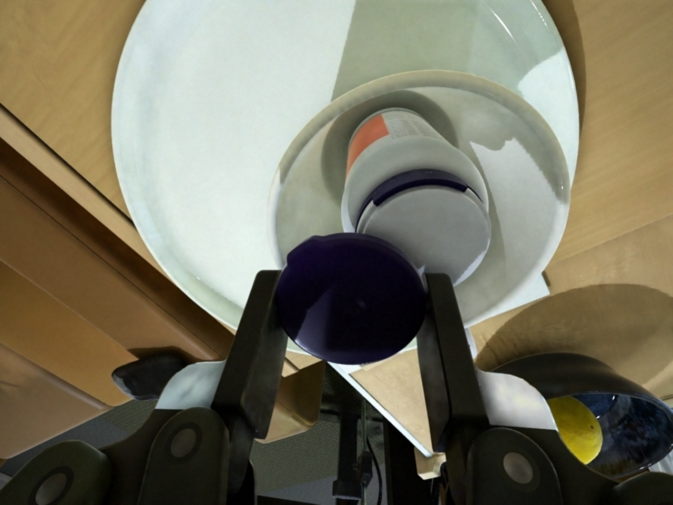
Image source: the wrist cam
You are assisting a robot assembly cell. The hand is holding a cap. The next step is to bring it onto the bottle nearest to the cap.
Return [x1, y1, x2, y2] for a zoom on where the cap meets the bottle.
[230, 120, 610, 500]
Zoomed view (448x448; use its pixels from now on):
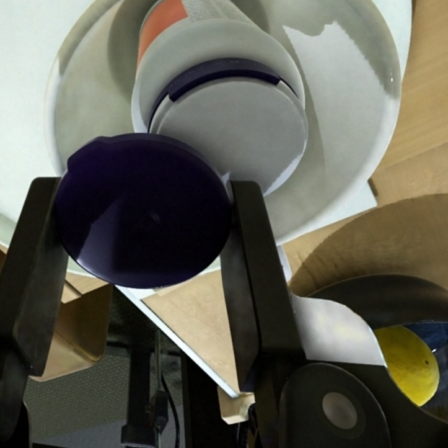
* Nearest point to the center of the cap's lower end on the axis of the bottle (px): (239, 184)
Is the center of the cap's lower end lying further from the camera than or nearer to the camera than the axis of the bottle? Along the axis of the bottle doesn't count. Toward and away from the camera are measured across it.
Further
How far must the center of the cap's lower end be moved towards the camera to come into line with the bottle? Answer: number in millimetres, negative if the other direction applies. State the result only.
4.2
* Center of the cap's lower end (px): (139, 210)
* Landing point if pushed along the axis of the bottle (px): (141, 176)
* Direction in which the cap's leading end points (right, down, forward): [0.08, -0.43, 0.90]
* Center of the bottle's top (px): (228, 151)
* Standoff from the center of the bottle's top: 13.1 mm
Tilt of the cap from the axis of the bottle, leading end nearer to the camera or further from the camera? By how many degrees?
Further, 7 deg
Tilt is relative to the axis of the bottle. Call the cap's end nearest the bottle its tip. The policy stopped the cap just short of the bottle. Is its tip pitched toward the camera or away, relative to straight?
Its tip is pitched away from the camera.
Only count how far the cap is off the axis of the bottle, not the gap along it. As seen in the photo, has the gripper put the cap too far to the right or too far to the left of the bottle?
It has put it too far to the left.
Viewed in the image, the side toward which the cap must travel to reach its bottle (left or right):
Right
